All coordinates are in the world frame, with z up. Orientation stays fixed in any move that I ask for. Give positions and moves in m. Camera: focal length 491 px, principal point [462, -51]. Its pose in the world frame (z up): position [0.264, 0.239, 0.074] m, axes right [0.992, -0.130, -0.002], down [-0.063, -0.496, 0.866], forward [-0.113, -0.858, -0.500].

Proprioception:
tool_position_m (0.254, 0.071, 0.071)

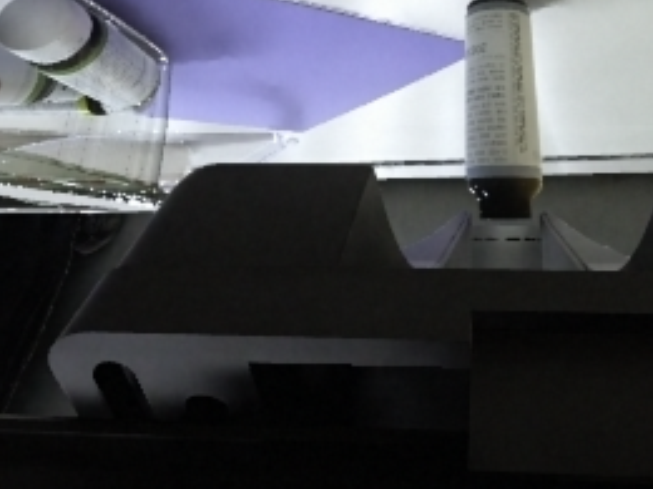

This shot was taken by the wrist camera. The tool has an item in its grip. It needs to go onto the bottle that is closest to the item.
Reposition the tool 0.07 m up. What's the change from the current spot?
(0.000, 0.000, 0.070)
